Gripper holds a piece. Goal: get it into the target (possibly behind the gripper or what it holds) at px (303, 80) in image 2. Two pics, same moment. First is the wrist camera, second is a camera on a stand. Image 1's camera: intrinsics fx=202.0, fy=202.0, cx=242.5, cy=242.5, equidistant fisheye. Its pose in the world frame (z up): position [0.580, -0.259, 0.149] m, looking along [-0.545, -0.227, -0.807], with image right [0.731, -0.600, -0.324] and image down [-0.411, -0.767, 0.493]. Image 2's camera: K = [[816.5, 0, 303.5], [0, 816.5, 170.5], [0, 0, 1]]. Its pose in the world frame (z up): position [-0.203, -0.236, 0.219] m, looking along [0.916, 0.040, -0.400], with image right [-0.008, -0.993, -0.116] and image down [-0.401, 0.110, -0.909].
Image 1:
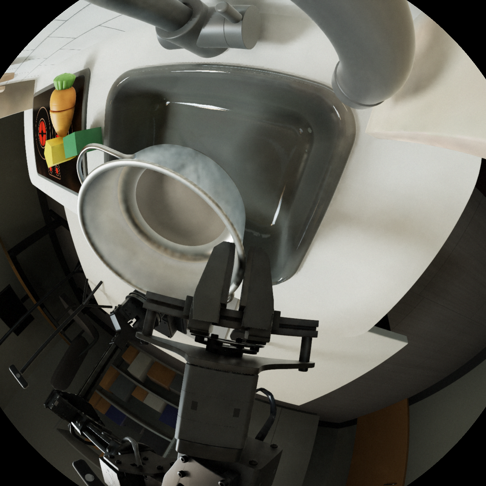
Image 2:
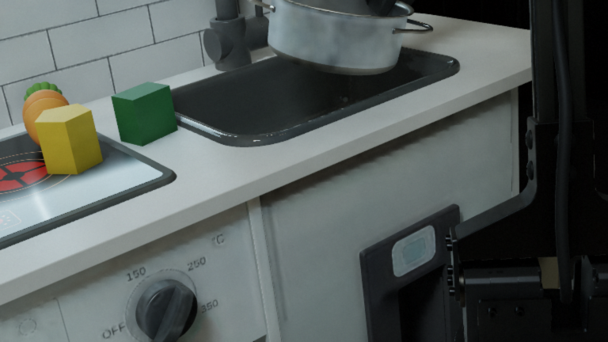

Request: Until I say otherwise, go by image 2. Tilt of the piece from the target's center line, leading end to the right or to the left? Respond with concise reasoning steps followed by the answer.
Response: Leading end at (331, 59)
30 mm back along its center line: (336, 24)
If it were straight, that would be at (327, 24)
The difference has a component of 9.4 px to the right
At about 1.2 px/mm, that's 9.4 / 1.2 = 7.8 mm
Its tail end leans asin(7.8 / 30) = 15° that way, so its leading end points to the left
Final answer: Left

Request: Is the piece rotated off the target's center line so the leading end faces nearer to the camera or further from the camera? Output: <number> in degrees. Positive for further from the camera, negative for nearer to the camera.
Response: -1

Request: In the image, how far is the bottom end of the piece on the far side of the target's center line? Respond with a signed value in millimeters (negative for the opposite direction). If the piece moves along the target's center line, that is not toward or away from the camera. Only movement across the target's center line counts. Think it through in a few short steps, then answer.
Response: Image 2: leading end at (331, 59), target at (303, 80)
Image 1: leading end at (178, 207), target at (182, 168)
Let g be the gap along the axis, d the offset away from image 2's camera, and s the offset to the right in image 2
s ≈ 25.7 mm
In image 2 it looks 14.8 mm out along the axis: 0.95 g + 0.3 d - 0.01 s = 14.8
In image 1 it looks 12.9 mm out along the axis: 0.6 g - 0.73 d - 0.33 s = 12.9
Solving: g = 19.9 mm, d = -12.9 mm
Final answer: -12.9
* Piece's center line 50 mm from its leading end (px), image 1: (150, 250)
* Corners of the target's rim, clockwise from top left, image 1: (111, 78), (353, 103), (277, 288), (110, 214)
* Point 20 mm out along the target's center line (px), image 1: (167, 174)
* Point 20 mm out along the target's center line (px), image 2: (300, 58)
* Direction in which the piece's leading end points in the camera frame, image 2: [-0.15, 0.92, 0.38]
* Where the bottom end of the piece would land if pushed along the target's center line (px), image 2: (333, 81)
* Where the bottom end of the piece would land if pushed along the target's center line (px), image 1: (191, 199)
